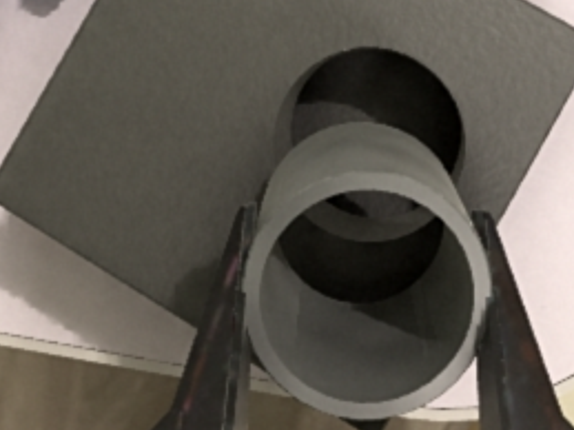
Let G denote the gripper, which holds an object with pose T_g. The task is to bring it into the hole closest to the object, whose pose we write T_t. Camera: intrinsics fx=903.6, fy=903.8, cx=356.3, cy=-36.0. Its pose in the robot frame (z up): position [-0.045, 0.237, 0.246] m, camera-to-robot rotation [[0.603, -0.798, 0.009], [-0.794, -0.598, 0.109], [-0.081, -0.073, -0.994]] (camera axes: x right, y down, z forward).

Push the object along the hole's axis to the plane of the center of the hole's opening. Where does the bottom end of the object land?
(362, 212)

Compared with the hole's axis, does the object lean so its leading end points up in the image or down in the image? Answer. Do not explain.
Up

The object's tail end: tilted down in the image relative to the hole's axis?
Yes

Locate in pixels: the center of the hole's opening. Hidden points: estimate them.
(368, 143)

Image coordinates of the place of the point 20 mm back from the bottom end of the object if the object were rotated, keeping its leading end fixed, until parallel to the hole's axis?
(349, 248)

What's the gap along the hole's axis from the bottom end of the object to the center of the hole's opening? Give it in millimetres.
Can't tell exactly when looking along the axis: roughly 0 to 17 mm. A side view would settle it.

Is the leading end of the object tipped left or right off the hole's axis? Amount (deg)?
6° left

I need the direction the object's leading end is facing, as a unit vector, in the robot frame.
[0.01, 0.14, -0.99]

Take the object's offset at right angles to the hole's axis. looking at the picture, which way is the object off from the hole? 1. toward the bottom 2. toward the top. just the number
1

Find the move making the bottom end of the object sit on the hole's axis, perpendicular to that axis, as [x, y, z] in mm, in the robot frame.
[10.1, 6.4, 0.0]

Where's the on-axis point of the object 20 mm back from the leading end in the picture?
(364, 261)

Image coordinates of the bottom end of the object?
(360, 219)

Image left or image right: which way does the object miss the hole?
Image left

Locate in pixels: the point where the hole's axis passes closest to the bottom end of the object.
(366, 147)

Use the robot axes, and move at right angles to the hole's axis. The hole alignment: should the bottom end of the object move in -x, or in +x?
+x

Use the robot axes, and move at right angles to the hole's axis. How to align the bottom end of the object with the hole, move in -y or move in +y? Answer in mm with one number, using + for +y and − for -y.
6.4

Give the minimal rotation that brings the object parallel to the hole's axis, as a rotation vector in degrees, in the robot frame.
[-8, 1, 0]

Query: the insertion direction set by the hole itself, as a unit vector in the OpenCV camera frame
[0.08, 0.07, 0.99]

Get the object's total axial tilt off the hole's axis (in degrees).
8
